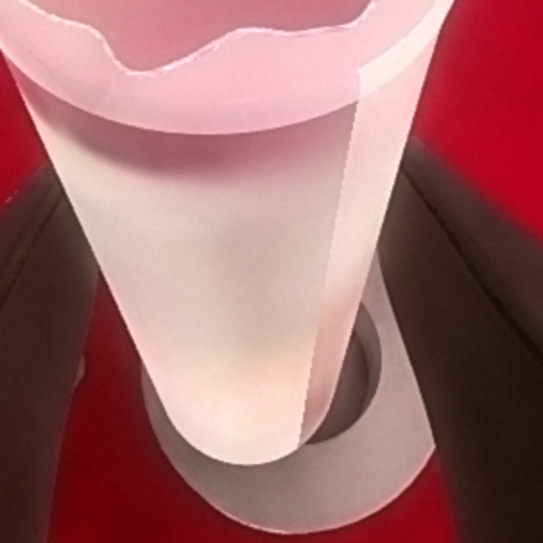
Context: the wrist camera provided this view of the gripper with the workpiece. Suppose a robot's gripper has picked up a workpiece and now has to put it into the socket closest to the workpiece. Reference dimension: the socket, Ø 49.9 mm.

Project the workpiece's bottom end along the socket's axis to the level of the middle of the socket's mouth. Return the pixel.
(247, 374)
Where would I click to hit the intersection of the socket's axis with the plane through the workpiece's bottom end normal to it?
(298, 344)
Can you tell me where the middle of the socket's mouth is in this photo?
(296, 351)
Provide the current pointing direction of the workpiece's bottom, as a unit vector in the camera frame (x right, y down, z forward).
[-0.01, 0.59, 0.81]
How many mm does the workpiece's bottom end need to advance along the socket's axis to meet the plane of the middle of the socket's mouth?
Unclear when looking along the axis: probably 1 to 24 mm. A side view would settle it.
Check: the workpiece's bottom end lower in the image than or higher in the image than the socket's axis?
lower
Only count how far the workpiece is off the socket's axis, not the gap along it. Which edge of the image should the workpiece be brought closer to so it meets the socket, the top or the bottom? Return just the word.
top
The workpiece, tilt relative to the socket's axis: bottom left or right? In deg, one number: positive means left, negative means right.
-1
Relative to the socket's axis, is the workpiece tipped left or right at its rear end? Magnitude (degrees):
1° left
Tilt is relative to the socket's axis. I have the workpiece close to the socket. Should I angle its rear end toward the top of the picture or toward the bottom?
Bottom
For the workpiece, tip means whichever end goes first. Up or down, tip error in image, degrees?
Down 5°
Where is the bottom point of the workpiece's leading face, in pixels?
(245, 466)
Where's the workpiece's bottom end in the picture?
(247, 368)
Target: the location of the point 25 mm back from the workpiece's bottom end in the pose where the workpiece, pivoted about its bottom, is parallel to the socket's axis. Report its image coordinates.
(246, 348)
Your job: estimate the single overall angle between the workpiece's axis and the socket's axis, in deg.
5
